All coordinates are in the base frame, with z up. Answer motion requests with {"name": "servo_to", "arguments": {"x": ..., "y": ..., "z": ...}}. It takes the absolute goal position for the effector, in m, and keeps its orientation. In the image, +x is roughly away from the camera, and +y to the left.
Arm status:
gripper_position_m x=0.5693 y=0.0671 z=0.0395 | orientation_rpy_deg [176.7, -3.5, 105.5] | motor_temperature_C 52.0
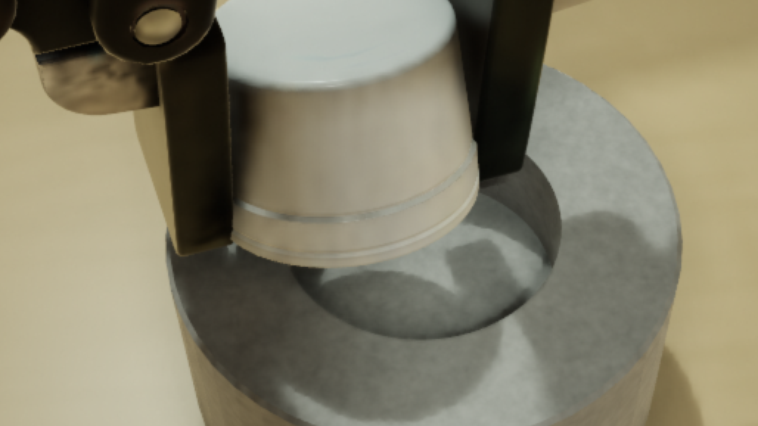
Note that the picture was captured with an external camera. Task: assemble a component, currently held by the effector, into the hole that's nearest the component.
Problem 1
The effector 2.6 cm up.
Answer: {"name": "servo_to", "arguments": {"x": 0.5693, "y": 0.0671, "z": 0.0655}}
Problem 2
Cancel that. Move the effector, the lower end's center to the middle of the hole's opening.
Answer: {"name": "servo_to", "arguments": {"x": 0.5715, "y": 0.0577, "z": 0.0291}}
